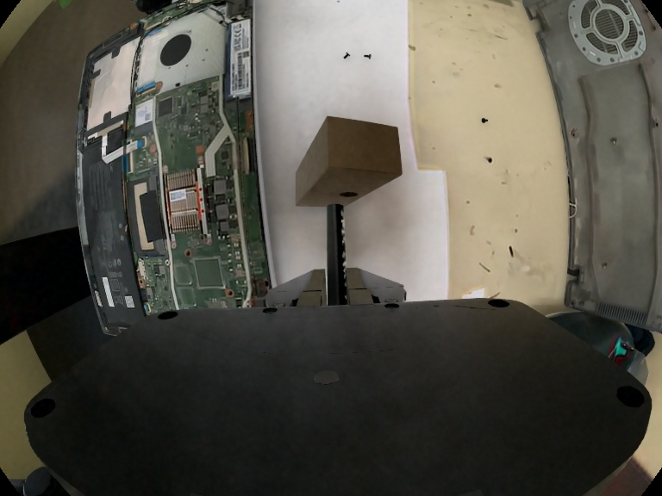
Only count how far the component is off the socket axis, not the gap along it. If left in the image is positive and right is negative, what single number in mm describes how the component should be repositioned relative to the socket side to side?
-7.5 mm

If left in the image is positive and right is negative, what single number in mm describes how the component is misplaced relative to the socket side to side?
+7.5 mm

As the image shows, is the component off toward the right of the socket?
No

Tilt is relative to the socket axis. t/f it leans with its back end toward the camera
true
